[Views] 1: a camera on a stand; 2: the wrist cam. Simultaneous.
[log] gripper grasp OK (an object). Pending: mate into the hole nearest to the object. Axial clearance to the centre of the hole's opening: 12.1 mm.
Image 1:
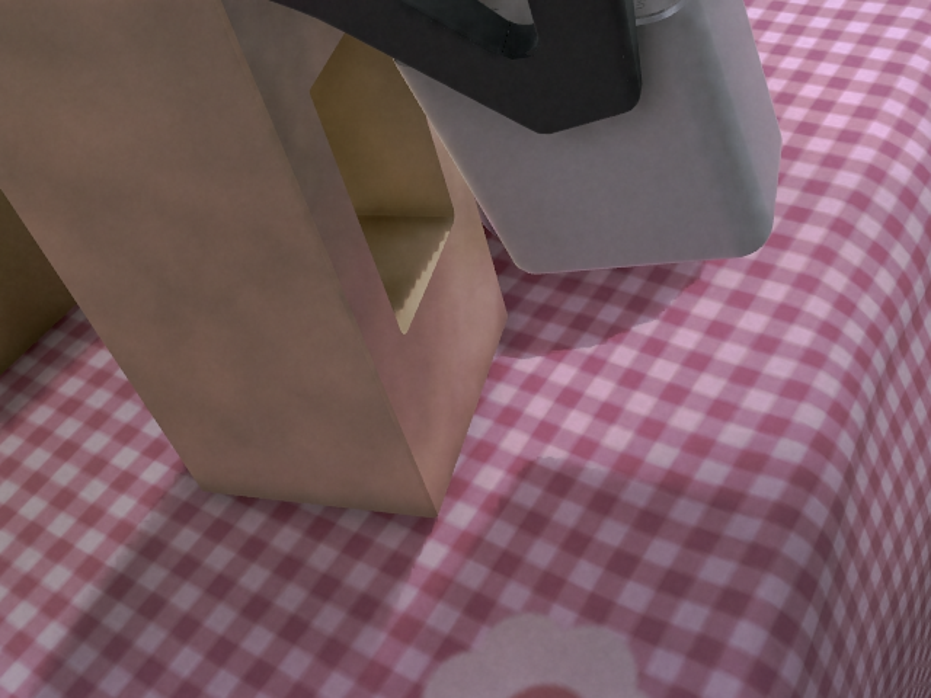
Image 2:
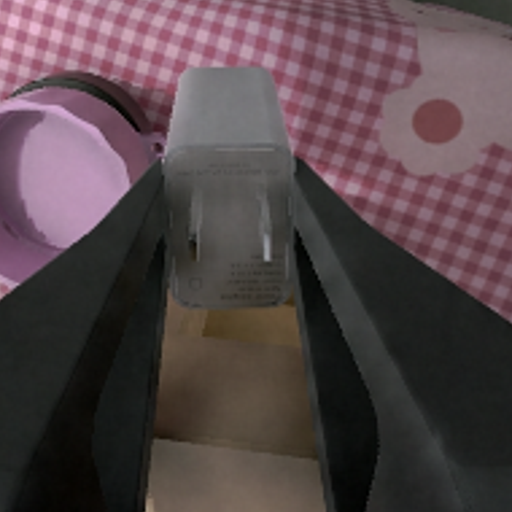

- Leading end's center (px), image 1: (473, 121)
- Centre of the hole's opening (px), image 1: (393, 163)
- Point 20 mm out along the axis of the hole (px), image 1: (519, 163)
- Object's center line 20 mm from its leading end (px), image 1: (600, 101)
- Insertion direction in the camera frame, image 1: [-0.93, -0.06, 0.35]
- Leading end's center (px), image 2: (229, 242)
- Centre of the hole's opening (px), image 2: (250, 278)
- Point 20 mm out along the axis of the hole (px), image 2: (251, 208)
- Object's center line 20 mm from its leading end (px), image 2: (228, 174)
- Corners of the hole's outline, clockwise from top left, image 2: (210, 230), (305, 237), (308, 347), (177, 334)
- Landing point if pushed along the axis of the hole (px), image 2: (229, 285)
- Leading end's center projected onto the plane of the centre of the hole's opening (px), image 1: (398, 122)
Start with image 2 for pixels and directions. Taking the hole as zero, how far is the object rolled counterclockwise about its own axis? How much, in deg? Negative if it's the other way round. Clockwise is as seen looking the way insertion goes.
8.1
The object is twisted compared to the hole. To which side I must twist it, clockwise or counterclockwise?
Clockwise
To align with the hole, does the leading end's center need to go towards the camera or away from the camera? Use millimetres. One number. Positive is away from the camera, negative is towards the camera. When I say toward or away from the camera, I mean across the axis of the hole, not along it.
3
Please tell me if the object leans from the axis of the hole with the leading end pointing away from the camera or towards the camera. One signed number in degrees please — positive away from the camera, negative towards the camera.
9.1
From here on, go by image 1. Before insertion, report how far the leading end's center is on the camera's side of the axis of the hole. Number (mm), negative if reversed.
-2
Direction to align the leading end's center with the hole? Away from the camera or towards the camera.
Towards
